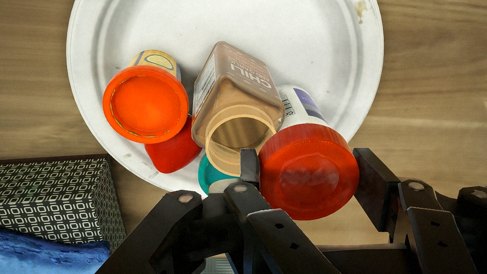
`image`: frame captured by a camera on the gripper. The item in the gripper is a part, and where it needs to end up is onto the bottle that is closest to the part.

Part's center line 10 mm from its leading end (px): (307,177)
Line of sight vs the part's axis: 36°
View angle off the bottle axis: 32°
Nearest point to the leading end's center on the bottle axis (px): (246,169)
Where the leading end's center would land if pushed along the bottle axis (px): (294,143)
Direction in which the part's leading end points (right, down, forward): [-0.04, -0.49, 0.87]
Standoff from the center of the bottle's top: 20 mm
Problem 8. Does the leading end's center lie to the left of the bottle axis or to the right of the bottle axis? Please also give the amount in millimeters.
26 mm right
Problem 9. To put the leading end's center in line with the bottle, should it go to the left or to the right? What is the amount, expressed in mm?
26 mm left
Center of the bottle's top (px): (242,147)
